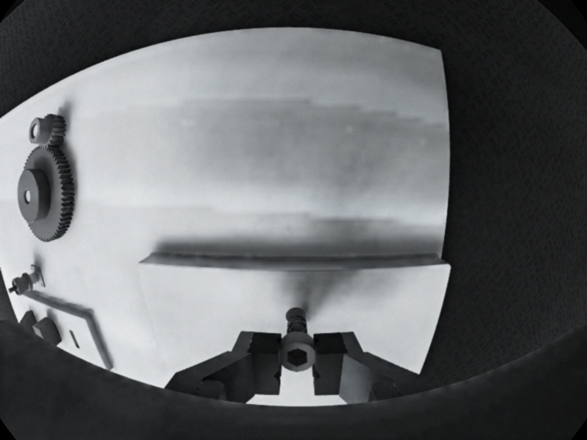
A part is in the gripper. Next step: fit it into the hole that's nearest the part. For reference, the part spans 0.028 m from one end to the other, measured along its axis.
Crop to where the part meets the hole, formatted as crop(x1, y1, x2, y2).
crop(240, 300, 340, 400)
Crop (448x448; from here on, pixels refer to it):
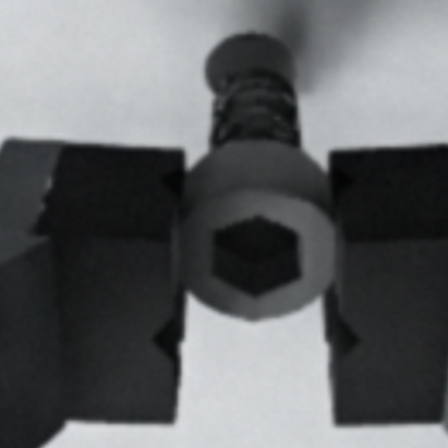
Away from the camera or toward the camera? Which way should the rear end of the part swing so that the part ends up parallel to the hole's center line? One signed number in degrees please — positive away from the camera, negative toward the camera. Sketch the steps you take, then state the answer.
If it were straight, the part would be seen about 35° from end-on
It's seen about 25° from end-on
Its rear end leans 35 - 25 = 10° toward the camera, so its leading end points away from the camera
Answer: 10
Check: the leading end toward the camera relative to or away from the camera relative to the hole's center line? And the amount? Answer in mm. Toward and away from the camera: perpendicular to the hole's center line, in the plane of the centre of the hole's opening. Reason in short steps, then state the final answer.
Leading end at (255, 103), hole at (251, 71)
Gap along the axis ≈ 2.4 mm
Pushed straight in, it lands at (254, 90)
Its miss has a component of 18.6 px away from the camera
Scale that way ≈ 8.16 px/mm
Offset = 18.6 / 8.16 = 2.3 mm
Answer: Away, 2.3 mm
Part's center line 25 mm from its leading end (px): (256, 234)
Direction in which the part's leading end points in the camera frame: [0.01, -0.02, 1.00]
